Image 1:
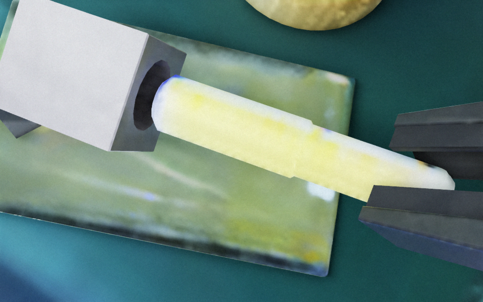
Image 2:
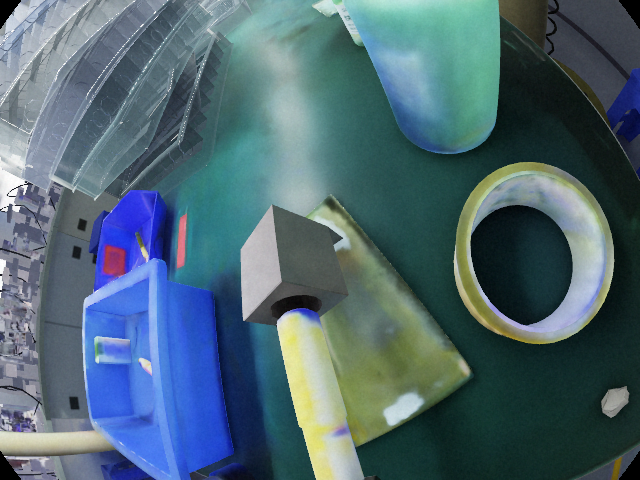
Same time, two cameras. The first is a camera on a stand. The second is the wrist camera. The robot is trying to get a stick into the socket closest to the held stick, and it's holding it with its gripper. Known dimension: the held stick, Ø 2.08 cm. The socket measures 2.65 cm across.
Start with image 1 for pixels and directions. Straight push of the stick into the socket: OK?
No. Tilt the stick's back end 2.8° nearer to the camera, pivoting on its leading end. Then guide it straight in.
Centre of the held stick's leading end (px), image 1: (160, 100)
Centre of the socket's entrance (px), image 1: (152, 95)
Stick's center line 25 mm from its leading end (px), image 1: (225, 122)
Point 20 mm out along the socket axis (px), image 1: (202, 114)
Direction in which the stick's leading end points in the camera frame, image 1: [-0.93, -0.33, 0.17]
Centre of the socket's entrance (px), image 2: (295, 308)
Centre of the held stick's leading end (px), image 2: (296, 315)
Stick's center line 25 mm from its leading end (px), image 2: (308, 362)
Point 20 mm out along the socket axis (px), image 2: (302, 345)
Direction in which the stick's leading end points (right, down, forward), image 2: [-0.25, -0.74, 0.63]
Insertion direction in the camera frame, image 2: [-0.20, -0.73, 0.65]
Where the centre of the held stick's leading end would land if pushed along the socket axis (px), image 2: (295, 309)
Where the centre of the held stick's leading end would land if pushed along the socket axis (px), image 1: (152, 97)
